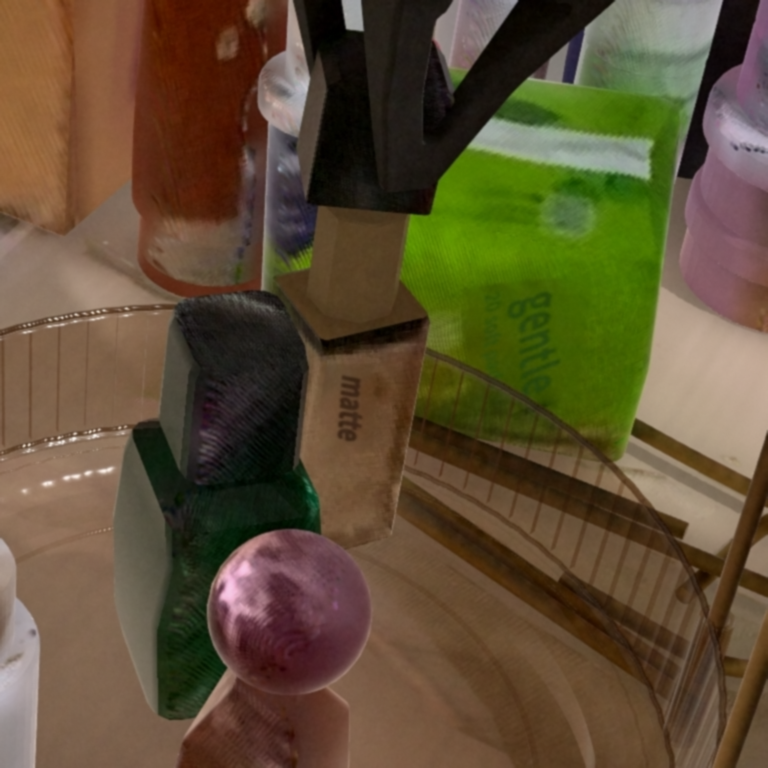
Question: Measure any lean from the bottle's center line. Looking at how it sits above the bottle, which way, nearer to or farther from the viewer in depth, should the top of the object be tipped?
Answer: Toward the viewer

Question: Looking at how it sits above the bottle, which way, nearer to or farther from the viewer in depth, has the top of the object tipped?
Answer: Away from the viewer

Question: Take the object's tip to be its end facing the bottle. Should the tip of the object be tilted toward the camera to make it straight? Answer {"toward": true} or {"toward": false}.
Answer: {"toward": false}

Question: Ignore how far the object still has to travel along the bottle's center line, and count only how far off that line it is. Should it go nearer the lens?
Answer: Yes

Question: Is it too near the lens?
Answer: No

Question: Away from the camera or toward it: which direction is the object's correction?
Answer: Toward the camera.

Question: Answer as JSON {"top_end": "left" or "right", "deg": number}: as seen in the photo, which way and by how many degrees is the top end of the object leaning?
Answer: {"top_end": "right", "deg": 3}

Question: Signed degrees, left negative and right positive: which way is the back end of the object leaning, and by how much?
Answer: +3°

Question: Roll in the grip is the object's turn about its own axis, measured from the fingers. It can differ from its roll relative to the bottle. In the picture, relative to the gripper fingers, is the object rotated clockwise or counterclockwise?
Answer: It's rotated clockwise.

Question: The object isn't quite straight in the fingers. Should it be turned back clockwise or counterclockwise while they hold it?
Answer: It should be turned back counterclockwise, 23 degrees.

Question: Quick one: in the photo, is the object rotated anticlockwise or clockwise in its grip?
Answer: It's rotated clockwise in its grip.

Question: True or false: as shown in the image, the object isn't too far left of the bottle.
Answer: False

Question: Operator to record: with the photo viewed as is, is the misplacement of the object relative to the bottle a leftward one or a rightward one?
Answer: Leftward

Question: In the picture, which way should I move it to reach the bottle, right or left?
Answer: right
